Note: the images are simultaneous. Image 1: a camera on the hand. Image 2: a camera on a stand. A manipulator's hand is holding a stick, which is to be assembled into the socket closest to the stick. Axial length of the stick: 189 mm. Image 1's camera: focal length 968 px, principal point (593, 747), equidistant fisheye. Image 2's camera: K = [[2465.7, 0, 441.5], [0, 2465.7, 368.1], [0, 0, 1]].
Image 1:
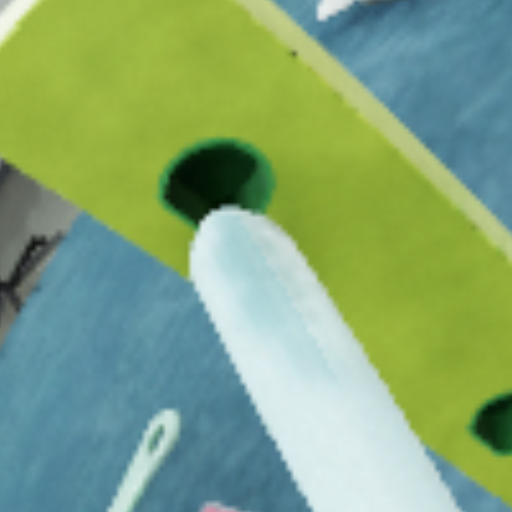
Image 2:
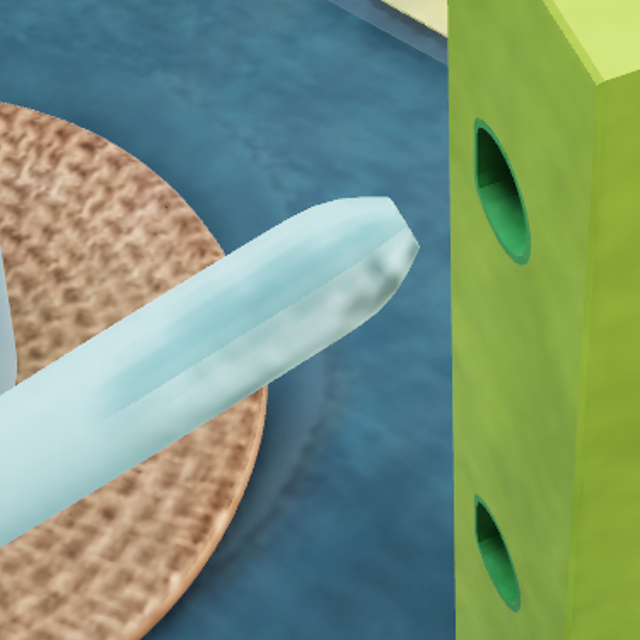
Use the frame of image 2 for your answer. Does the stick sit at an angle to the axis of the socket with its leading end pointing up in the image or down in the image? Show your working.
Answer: Leading end at (404, 222)
30 mm back along its center line: (178, 362)
If it were straight, that would be at (152, 309)
The difference has a component of 59.4 px down in the image
At about 9.02 px/mm, that's 59.4 / 9.02 = 6.6 mm
Its tail end leans asin(6.6 / 30) = 13° that way, so its leading end points up in the image
So: up
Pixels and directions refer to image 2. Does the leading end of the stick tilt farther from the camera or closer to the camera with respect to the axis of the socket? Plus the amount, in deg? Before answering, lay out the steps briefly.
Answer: If it were straight, the stick would be seen about 77° from end-on
It's seen about 92° from end-on
Its tail end leans 92 - 77 = 15° farther from the camera, so its leading end points closer to the camera
So: closer, 15 deg
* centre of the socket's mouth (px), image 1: (215, 190)
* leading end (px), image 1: (221, 227)
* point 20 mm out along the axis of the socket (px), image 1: (227, 253)
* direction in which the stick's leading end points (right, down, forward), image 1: [-0.52, -0.85, 0.13]
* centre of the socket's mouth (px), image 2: (498, 191)
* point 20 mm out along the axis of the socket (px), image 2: (334, 247)
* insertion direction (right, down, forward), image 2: [0.92, -0.33, 0.23]
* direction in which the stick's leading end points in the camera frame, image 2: [0.85, -0.52, -0.05]
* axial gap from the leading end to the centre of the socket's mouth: 11.4 mm
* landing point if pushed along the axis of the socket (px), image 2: (497, 190)
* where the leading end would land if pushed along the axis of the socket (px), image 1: (215, 192)
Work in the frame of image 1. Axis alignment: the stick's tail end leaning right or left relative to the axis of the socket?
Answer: right
